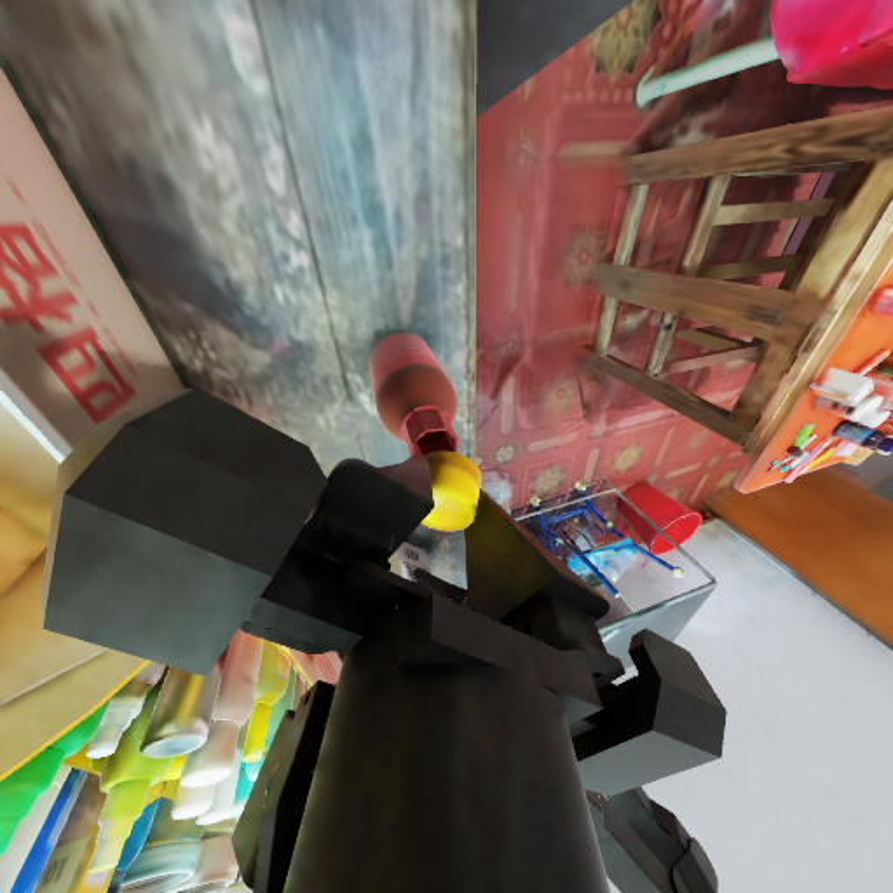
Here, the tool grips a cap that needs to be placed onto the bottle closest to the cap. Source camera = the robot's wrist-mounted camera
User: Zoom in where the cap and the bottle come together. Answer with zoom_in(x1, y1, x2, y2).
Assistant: zoom_in(360, 360, 540, 540)
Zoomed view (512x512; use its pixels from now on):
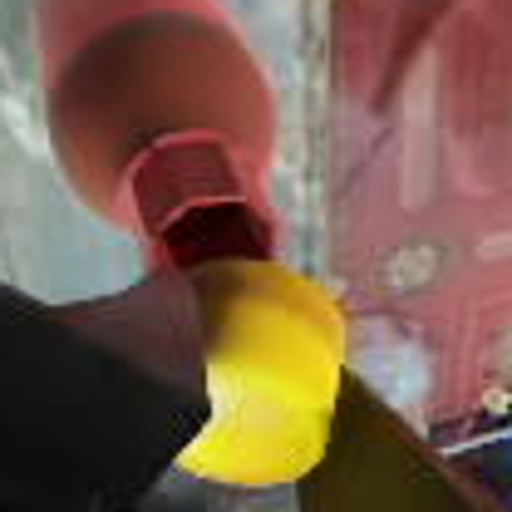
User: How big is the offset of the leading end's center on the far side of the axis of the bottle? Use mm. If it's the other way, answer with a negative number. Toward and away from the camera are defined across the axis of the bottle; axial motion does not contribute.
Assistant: 3.4
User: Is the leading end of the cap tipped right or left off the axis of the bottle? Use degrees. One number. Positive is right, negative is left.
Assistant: 27.5
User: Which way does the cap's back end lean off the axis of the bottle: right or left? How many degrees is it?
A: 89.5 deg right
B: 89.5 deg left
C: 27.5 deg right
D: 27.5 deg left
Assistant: D
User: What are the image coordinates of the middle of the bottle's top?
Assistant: (213, 254)
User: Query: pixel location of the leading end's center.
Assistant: (254, 315)
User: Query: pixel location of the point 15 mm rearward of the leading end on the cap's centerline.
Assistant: (237, 379)
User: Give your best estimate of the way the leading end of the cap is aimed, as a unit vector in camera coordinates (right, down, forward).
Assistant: [0.20, -0.70, 0.69]
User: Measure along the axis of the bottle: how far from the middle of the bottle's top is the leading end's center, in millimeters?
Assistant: 17.7 mm
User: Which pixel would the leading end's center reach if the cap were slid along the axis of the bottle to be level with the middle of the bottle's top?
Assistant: (231, 261)
